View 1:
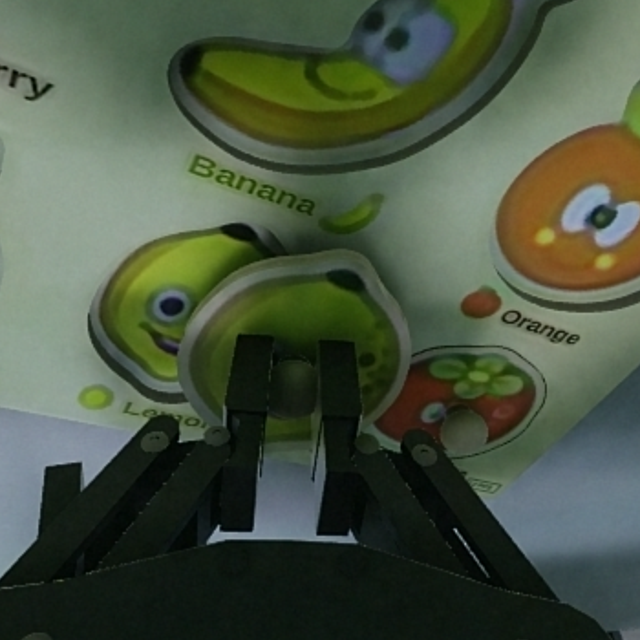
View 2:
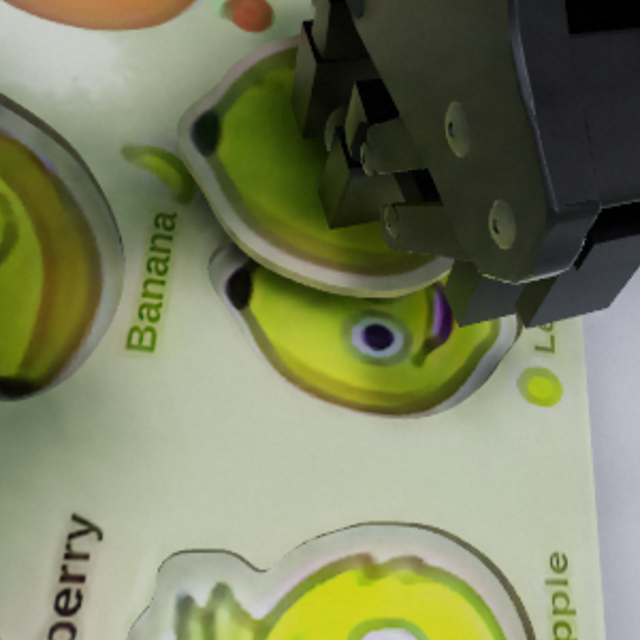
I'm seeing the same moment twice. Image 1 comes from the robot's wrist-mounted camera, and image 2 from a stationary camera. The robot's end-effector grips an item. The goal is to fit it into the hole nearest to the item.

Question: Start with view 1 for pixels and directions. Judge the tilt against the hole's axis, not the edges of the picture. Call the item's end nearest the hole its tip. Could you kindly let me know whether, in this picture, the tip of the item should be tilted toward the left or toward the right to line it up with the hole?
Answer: The tip should be tilted toward the left.
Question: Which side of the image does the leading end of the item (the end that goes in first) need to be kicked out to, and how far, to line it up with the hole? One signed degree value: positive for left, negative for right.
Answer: 6°
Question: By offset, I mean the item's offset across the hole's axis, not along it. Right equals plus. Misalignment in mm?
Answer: 19.0 mm
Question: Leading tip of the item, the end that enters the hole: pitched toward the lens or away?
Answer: Away
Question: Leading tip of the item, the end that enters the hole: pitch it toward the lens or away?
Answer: Toward the lens
